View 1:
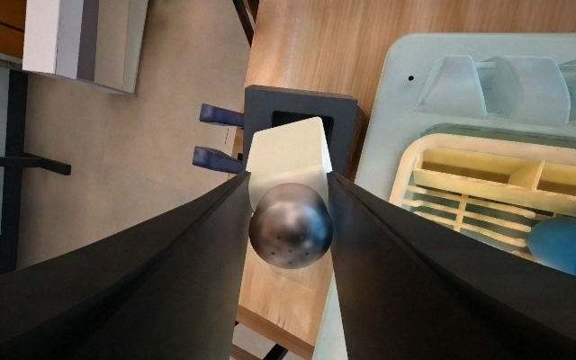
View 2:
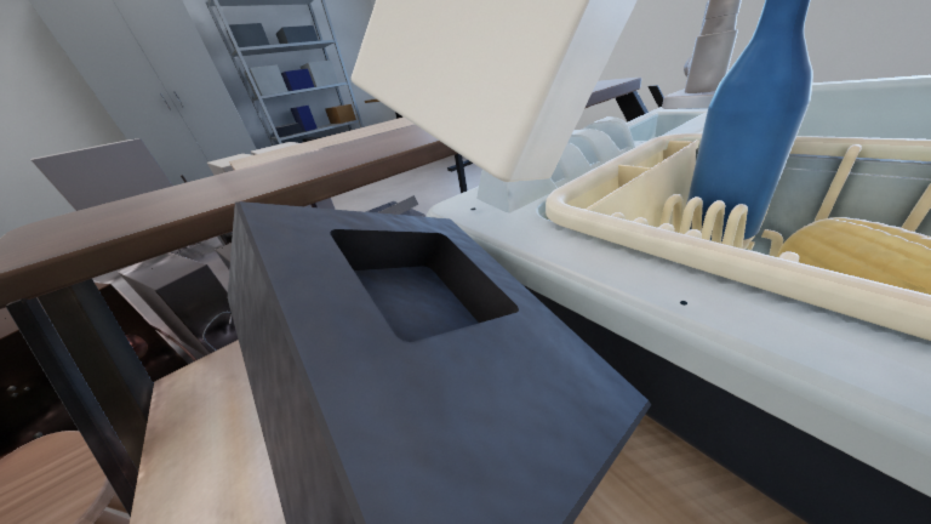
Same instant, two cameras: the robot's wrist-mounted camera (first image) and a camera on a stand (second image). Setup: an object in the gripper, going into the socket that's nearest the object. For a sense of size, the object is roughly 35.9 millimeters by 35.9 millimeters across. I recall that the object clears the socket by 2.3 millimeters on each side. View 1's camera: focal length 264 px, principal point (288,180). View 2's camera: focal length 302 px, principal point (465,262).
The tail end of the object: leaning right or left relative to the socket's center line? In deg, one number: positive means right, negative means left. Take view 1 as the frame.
0

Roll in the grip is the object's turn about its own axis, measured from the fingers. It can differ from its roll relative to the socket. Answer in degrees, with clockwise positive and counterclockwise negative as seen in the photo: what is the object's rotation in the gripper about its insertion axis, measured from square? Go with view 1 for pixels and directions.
-15°

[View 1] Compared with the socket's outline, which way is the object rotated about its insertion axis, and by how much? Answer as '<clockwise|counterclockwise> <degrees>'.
counterclockwise 20

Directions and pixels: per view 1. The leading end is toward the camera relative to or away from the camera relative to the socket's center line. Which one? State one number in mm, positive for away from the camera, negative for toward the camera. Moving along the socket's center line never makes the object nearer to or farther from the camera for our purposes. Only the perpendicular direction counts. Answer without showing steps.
-4

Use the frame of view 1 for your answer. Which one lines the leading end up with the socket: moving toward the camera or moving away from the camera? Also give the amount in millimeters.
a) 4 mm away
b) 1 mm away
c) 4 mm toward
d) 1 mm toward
a

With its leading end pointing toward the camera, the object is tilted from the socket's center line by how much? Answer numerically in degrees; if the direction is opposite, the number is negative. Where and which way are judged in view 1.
+2

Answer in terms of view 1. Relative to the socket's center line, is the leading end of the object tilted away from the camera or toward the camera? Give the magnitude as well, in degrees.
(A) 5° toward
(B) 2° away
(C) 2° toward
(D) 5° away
C

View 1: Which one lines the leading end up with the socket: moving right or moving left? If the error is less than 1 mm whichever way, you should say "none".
right

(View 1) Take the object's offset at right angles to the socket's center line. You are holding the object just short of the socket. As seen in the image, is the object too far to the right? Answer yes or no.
No
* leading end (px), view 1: (294,155)
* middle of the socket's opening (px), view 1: (299,144)
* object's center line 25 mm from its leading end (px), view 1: (294,174)
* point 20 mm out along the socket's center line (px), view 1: (299,153)
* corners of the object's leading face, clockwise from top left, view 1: (252,132), (320,114), (333,177), (272,191)
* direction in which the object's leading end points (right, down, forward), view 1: [0.04, -0.43, 0.90]
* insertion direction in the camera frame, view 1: [0.03, -0.40, 0.92]
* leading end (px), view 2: (464,140)
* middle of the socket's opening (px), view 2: (428,271)
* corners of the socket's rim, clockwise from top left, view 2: (326,228), (443,232), (522,310), (401,345)
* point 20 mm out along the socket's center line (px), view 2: (458,206)
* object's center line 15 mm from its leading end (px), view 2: (496,66)
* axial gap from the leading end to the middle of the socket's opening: 34 mm
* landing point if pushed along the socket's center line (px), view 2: (412,265)
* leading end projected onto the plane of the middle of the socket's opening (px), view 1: (295,139)
